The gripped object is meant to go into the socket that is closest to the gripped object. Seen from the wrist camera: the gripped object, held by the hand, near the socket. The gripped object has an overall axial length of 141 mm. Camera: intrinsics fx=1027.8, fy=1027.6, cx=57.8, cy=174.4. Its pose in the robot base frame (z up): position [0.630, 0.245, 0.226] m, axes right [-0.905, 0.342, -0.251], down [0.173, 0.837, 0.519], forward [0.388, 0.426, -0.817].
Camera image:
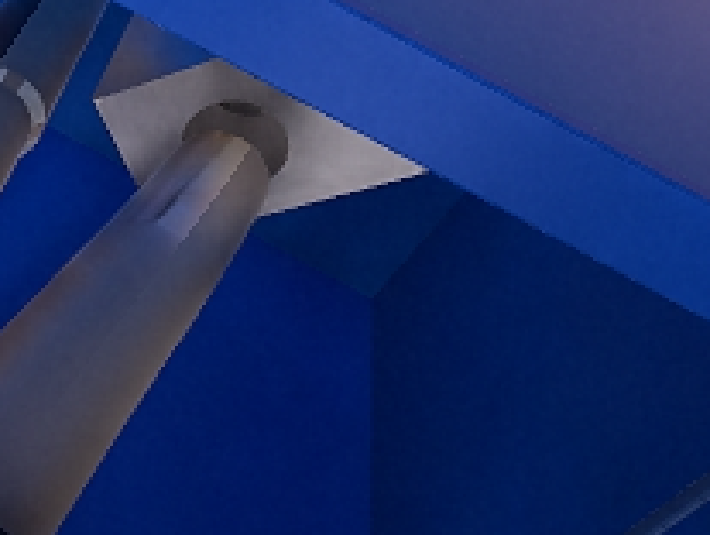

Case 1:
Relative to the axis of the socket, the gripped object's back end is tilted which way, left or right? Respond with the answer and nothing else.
Left
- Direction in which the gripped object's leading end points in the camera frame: [0.40, -0.33, 0.86]
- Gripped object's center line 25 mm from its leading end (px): (181, 225)
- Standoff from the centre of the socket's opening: 12 mm
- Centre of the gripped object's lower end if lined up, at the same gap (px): (227, 176)

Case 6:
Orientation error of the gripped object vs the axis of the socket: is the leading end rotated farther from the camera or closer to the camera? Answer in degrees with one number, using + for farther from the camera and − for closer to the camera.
+9

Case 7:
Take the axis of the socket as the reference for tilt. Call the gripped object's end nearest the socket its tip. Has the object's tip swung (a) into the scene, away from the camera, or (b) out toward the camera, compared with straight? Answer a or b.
a
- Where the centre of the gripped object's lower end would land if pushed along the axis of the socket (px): (228, 143)

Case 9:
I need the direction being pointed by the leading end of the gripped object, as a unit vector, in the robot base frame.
[-0.09, 0.22, -0.97]
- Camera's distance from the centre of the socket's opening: 20.1 cm
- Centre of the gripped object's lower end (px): (221, 174)

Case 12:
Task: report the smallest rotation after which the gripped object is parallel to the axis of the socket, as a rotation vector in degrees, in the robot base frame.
[-13, -5, 0]
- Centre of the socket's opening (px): (234, 145)

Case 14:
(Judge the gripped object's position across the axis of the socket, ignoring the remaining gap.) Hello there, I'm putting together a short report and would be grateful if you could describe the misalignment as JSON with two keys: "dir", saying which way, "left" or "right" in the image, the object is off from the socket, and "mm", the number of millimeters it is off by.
{"dir": "left", "mm": 1}
